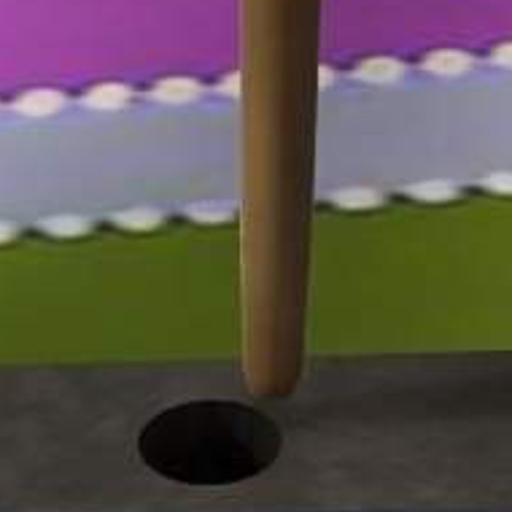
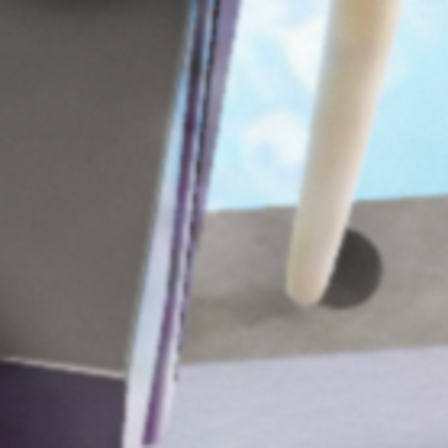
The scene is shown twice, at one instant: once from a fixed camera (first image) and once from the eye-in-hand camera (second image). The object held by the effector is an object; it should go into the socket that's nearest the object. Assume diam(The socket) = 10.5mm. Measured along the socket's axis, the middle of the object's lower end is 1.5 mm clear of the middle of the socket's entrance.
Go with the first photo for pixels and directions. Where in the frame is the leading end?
(272, 396)
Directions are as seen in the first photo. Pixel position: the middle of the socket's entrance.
(209, 441)
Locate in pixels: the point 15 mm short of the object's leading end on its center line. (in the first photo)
(278, 212)
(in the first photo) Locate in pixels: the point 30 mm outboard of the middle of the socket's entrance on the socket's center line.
(199, 77)
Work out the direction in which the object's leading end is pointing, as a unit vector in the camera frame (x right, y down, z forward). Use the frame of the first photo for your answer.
[0.04, 0.85, 0.52]
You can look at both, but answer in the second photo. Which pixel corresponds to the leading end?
(304, 292)
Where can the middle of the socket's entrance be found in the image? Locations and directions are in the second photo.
(338, 268)
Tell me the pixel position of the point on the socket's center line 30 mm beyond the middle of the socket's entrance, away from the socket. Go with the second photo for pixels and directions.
(363, 167)
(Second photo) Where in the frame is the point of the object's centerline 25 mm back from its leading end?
(315, 233)
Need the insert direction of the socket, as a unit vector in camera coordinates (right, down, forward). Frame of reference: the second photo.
[-0.01, 0.40, 0.92]
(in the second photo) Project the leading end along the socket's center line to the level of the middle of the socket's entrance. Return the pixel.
(303, 297)
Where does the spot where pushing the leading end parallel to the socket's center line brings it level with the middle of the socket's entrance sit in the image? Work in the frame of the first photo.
(272, 413)
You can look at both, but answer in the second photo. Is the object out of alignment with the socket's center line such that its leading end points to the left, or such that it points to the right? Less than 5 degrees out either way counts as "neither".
neither
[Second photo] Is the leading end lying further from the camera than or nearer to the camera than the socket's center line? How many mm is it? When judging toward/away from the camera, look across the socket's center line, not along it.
5 mm nearer
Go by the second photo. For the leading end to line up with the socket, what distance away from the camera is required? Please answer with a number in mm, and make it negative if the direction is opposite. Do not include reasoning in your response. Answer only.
5
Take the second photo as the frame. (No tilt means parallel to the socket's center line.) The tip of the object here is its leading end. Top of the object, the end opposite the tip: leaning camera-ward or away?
Camera-ward
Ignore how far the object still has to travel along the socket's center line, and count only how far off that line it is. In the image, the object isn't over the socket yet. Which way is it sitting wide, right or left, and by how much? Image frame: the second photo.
Left, 3 mm
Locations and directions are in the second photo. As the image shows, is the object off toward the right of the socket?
No
